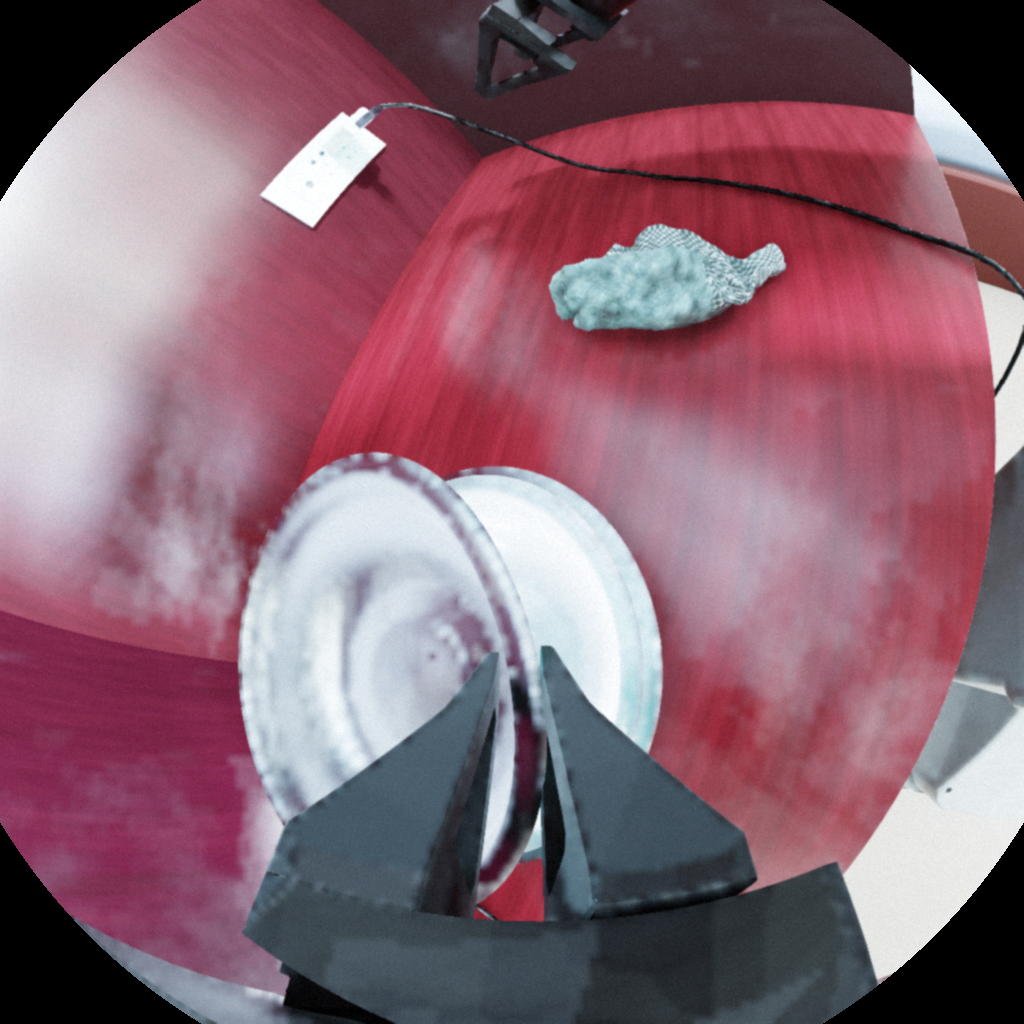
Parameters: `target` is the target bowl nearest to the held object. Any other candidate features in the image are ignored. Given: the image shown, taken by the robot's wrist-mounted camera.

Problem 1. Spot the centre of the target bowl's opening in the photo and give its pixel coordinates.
x=439, y=666

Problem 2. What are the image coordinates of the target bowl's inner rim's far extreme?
x=336, y=666

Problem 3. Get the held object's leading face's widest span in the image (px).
229

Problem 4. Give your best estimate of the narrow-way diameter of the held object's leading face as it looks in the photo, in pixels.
166

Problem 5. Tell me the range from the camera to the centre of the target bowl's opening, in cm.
18.6 cm

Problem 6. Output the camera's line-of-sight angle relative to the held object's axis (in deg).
46

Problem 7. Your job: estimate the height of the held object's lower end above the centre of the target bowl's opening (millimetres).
7.8

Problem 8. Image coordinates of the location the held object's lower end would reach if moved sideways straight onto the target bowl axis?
x=426, y=665

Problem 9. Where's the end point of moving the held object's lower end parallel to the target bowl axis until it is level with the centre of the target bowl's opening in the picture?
x=426, y=683

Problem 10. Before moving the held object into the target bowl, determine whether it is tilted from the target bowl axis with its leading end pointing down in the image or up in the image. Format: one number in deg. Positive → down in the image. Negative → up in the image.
-4

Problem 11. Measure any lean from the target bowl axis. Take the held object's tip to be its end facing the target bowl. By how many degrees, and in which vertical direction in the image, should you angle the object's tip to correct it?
4° down

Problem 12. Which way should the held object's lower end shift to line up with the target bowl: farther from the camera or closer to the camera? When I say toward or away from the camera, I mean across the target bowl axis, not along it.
closer
